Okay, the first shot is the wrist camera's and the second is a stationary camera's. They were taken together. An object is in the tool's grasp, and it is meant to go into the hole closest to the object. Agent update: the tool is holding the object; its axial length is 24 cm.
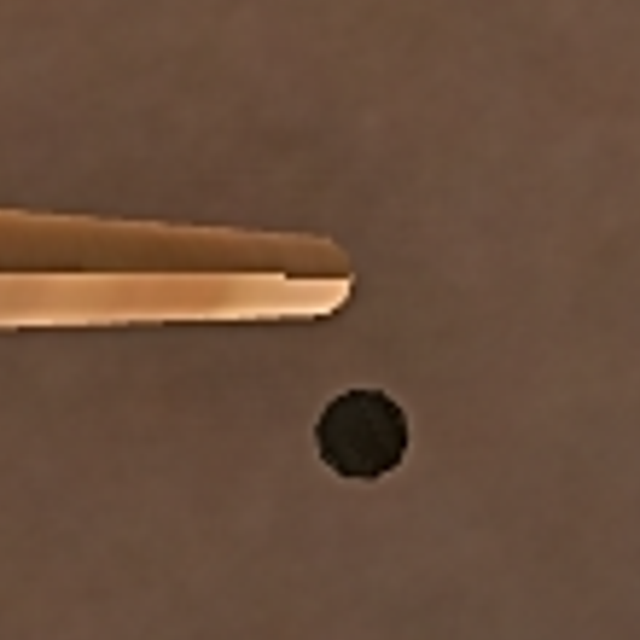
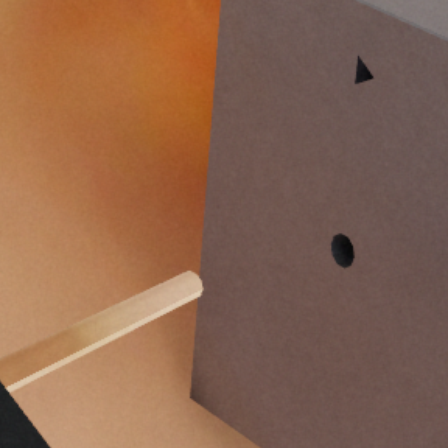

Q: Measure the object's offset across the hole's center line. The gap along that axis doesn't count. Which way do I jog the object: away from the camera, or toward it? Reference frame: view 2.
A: toward
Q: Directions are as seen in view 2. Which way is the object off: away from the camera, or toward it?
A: away
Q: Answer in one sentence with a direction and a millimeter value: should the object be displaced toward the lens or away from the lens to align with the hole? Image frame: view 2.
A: It should be displaced 3 mm toward the lens.
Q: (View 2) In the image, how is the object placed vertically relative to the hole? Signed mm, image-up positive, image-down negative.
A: +1 mm
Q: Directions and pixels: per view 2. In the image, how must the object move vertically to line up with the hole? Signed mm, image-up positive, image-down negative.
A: -1 mm
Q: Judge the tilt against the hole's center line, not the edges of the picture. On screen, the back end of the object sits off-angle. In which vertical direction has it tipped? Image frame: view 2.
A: Down
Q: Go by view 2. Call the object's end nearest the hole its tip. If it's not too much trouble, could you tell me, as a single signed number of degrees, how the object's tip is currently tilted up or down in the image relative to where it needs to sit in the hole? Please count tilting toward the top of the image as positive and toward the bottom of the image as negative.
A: +8°
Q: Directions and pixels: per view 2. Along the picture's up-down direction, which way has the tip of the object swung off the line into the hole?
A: Upward
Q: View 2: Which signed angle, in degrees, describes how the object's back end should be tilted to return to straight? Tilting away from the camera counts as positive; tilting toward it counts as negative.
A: +12°
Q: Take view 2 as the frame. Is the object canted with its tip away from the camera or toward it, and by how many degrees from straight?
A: Tip away from the camera, 12°
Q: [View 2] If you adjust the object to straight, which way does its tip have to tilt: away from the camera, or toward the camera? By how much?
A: Toward the camera, 12 degrees
